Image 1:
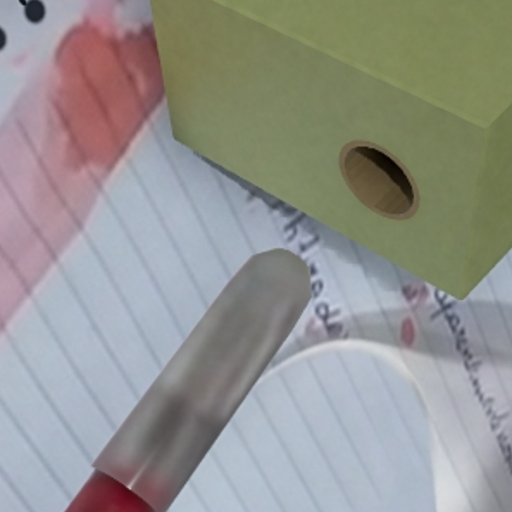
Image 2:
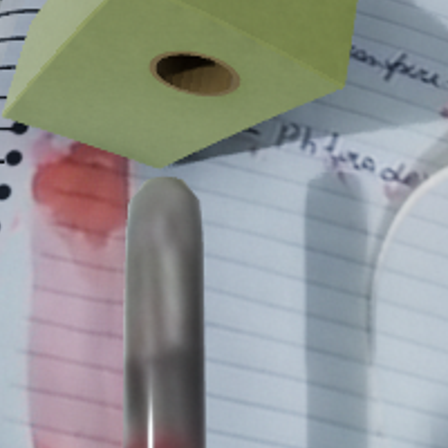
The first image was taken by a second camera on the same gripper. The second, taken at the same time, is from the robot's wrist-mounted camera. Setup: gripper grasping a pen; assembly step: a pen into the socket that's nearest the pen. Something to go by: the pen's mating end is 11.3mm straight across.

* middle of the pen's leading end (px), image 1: (294, 258)
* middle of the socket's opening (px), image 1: (378, 180)
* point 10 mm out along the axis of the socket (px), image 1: (334, 224)
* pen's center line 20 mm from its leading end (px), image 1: (213, 371)
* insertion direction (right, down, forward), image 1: [0.69, -0.67, 0.26]
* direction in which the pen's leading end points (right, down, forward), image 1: [0.59, -0.80, 0.15]
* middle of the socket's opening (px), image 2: (194, 74)
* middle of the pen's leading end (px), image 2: (164, 179)
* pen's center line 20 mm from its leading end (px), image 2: (164, 312)
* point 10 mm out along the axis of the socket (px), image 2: (181, 130)
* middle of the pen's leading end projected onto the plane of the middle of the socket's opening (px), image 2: (189, 73)
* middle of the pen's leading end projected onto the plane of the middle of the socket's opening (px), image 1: (377, 176)
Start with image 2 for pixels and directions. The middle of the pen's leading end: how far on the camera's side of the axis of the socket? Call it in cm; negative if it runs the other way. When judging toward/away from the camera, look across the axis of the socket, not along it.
0.02
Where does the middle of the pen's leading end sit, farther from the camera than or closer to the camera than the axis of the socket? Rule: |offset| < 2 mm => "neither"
neither
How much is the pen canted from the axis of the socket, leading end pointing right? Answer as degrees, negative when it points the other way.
-11.2
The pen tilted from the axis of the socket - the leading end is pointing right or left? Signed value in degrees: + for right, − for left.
-11.2
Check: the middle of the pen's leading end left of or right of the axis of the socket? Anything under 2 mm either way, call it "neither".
neither
